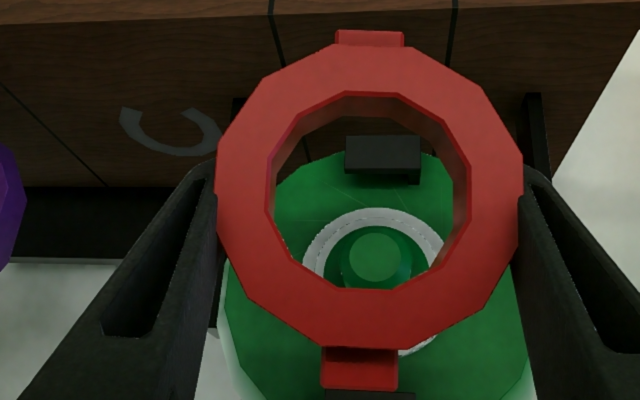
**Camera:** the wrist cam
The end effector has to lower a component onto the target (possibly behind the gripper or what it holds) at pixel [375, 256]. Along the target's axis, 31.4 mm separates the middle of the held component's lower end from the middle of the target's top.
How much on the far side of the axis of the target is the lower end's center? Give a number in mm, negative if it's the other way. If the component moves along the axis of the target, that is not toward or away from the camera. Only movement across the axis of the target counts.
+2.4

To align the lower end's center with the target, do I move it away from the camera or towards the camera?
Towards

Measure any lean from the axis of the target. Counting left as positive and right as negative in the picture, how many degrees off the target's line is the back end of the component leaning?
-5°

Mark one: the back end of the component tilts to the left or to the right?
right

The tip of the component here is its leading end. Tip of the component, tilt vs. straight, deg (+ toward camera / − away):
-14°

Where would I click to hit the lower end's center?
[363, 201]

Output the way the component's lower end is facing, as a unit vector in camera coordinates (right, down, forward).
[0.01, 0.19, 0.98]

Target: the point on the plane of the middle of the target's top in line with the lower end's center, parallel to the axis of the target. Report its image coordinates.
[368, 248]
